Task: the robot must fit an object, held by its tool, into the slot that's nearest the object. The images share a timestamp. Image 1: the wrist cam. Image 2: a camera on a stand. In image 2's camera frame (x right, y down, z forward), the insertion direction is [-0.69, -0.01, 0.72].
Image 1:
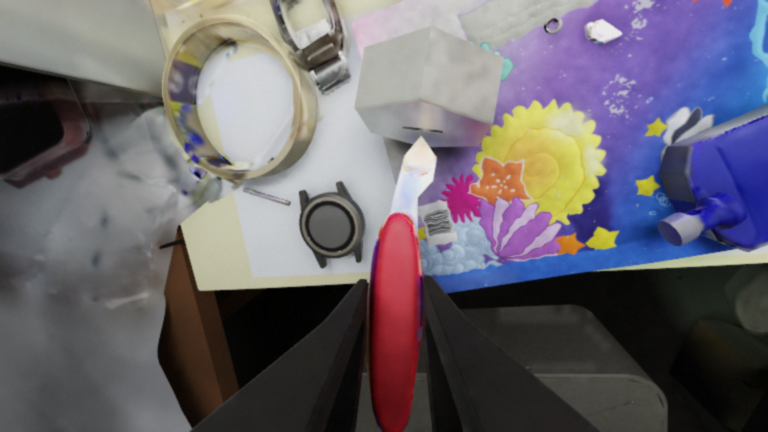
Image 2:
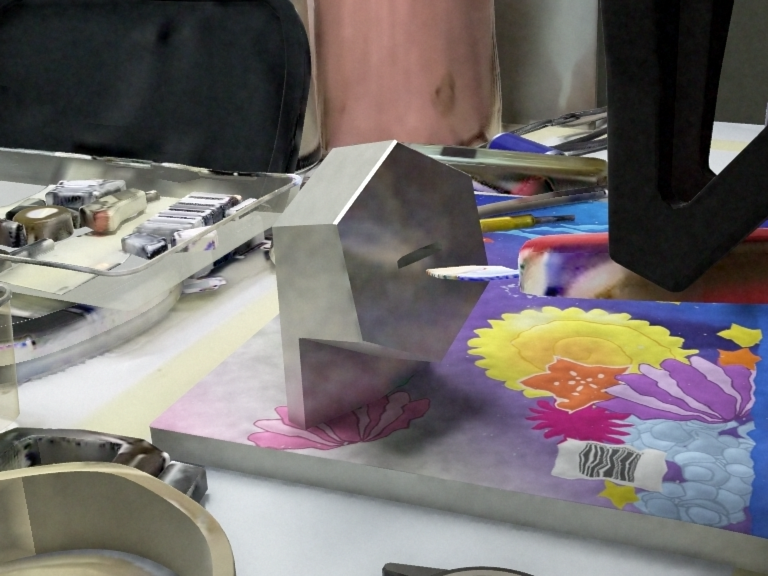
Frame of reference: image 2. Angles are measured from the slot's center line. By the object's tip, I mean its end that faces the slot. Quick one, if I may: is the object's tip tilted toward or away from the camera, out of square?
Toward

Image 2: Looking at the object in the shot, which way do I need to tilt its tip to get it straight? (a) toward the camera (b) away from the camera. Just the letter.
b
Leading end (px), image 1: [421, 135]
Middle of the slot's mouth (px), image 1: [422, 129]
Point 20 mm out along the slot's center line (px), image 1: [413, 181]
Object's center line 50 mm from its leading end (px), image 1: [410, 261]
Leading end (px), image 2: [426, 271]
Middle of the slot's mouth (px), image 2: [420, 254]
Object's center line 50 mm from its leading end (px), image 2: [621, 271]
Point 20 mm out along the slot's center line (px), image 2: [485, 253]
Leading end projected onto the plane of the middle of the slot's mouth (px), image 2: [423, 271]
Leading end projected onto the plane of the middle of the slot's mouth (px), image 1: [422, 132]
